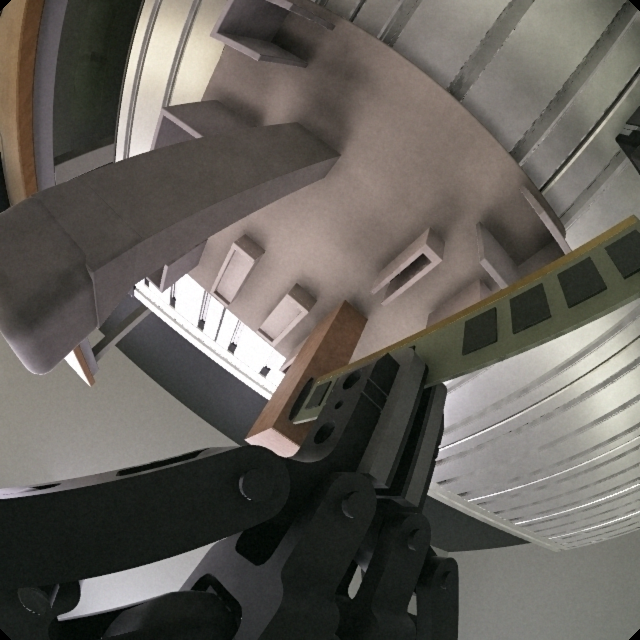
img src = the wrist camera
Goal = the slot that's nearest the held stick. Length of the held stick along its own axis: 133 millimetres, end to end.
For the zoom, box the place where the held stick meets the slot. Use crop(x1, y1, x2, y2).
crop(210, 190, 500, 480)
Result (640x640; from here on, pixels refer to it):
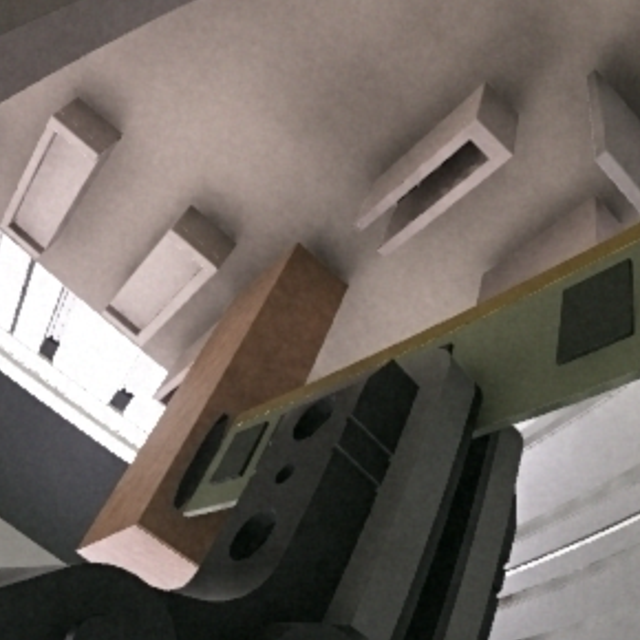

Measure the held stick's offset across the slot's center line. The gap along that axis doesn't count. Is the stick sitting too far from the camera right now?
No

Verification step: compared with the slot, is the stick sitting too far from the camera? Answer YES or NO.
NO

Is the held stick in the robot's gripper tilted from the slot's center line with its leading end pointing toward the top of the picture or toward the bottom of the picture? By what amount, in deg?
6 degrees up

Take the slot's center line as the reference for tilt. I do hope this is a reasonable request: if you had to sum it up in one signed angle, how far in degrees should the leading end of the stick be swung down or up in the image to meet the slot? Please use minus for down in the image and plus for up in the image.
-6°
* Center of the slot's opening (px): x=202, y=459
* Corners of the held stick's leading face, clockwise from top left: x=237, y=415, x=242, y=419, x=188, y=516, x=183, y=512
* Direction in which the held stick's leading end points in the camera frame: [-0.57, 0.39, 0.72]
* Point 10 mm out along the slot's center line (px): x=226, y=445
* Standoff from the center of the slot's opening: 8.3 mm
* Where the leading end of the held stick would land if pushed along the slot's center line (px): x=193, y=474
